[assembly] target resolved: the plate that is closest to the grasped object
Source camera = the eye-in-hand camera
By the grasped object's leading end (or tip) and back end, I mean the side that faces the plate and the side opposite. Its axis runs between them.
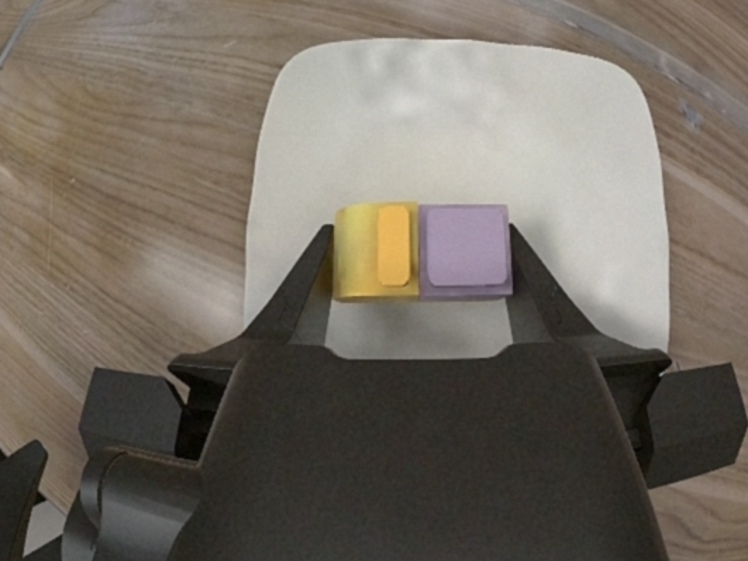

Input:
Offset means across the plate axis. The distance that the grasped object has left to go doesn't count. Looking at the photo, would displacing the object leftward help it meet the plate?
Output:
No
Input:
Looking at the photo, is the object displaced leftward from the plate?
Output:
Yes
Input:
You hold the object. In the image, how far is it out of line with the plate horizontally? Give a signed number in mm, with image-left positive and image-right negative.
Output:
+25.0 mm
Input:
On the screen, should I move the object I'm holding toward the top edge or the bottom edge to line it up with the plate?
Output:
top
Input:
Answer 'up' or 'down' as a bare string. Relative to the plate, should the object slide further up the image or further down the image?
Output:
up
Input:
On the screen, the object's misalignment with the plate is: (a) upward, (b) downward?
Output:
(b) downward
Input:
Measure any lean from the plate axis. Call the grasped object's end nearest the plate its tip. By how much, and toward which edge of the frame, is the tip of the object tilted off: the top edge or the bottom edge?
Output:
4° toward the bottom edge
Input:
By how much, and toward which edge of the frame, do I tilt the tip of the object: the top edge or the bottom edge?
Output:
4° toward the top edge
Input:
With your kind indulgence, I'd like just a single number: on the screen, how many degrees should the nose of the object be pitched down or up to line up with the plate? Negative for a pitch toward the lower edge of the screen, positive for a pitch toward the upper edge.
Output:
+4°
